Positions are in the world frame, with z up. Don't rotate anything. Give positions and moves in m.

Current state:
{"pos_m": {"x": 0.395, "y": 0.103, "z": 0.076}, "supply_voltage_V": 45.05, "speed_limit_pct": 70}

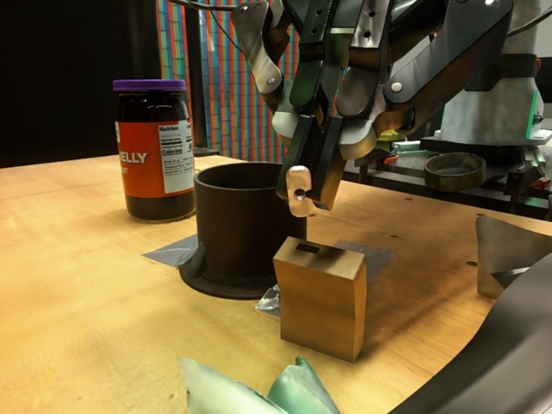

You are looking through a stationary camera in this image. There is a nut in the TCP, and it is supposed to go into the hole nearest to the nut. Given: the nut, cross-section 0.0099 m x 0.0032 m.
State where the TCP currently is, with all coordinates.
{"x": 0.395, "y": 0.103, "z": 0.076}
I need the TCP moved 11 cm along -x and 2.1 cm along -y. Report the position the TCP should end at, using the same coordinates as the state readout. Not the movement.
{"x": 0.285, "y": 0.082, "z": 0.076}
